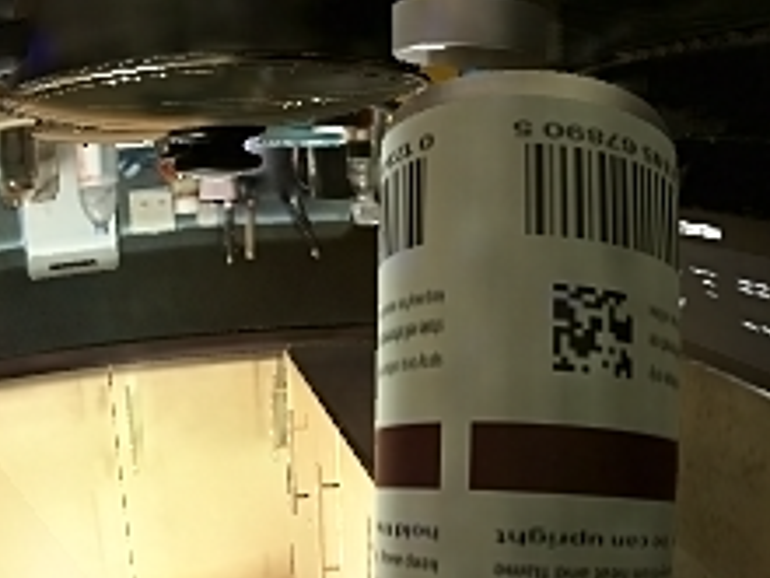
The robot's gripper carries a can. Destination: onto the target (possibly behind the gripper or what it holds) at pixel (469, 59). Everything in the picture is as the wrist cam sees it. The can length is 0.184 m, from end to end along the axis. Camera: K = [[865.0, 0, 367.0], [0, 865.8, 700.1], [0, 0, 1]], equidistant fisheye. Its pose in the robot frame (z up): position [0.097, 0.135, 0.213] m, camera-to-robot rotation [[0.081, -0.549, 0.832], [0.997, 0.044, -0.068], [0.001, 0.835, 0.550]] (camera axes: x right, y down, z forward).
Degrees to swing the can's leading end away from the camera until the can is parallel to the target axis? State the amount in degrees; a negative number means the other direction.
-20
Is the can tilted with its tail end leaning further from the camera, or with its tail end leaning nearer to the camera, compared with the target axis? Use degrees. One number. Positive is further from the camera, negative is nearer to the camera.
-20
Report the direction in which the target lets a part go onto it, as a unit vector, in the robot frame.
[0.00, 0.00, -1.00]
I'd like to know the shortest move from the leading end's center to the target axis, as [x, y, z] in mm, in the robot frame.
[-9.8, -11.1, 0.0]
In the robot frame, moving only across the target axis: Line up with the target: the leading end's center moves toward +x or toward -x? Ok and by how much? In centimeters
Unclear from this view: somewhere between 1.7 cm -x and 0.0 cm. A closer look or another angle would help.
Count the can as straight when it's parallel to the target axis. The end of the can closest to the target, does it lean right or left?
It leans left.
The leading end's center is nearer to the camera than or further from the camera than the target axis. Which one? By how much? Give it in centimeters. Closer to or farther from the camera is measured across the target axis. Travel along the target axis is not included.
Hard to tell from this view: somewhere between 0.3 cm nearer and 1.4 cm further. I'd look again from closer, or from another side.
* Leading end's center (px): (528, 128)
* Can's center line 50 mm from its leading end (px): (528, 387)
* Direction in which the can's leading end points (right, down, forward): [0.02, -0.97, -0.24]
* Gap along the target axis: 1.1 cm
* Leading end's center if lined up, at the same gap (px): (468, 120)
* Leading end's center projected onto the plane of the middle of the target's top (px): (529, 71)
